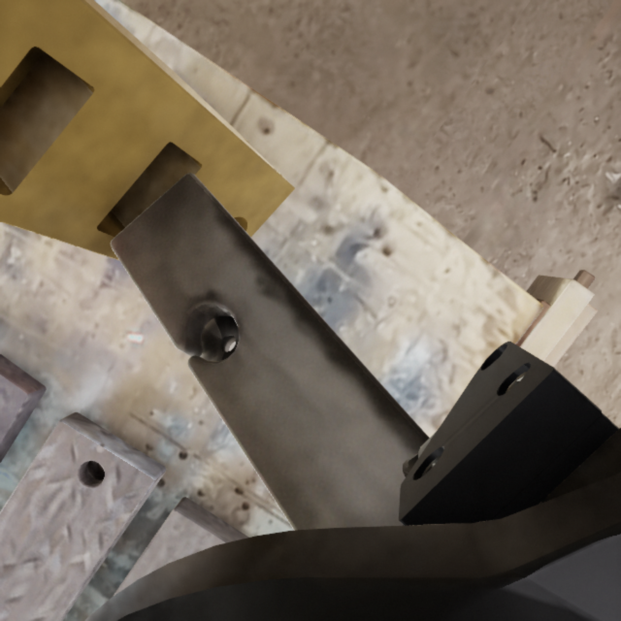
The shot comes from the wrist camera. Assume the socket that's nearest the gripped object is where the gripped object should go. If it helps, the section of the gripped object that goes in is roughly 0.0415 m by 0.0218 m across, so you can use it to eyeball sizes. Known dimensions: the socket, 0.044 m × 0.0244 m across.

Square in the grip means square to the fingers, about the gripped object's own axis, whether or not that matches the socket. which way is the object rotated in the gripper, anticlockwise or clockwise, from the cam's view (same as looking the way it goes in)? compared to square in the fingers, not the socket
clockwise
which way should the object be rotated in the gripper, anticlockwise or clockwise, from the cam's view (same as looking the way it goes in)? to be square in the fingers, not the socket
anticlockwise
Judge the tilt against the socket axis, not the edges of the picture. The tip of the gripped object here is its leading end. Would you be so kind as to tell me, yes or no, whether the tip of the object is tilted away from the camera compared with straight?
Yes
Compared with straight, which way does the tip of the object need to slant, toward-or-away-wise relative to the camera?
Toward the camera
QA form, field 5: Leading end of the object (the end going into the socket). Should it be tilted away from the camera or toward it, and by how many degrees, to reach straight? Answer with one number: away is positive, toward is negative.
-11.2°
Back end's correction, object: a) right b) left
a
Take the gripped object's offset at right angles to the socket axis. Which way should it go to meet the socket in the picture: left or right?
Right
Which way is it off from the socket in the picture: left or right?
Left
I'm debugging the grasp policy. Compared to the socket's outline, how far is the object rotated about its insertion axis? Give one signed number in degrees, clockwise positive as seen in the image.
8.5°
